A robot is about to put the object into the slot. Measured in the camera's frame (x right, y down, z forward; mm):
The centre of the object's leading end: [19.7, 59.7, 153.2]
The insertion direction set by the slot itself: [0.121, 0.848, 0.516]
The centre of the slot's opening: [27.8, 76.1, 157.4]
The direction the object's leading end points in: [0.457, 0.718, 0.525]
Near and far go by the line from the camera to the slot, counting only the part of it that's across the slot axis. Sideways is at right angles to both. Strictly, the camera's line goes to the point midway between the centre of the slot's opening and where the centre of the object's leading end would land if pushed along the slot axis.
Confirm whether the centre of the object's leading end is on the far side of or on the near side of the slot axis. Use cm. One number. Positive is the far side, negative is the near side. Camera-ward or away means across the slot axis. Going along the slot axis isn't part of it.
0.46

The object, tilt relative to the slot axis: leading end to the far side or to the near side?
far side

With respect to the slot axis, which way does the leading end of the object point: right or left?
right

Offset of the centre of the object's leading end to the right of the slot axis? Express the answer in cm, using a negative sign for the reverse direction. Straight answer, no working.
-0.65
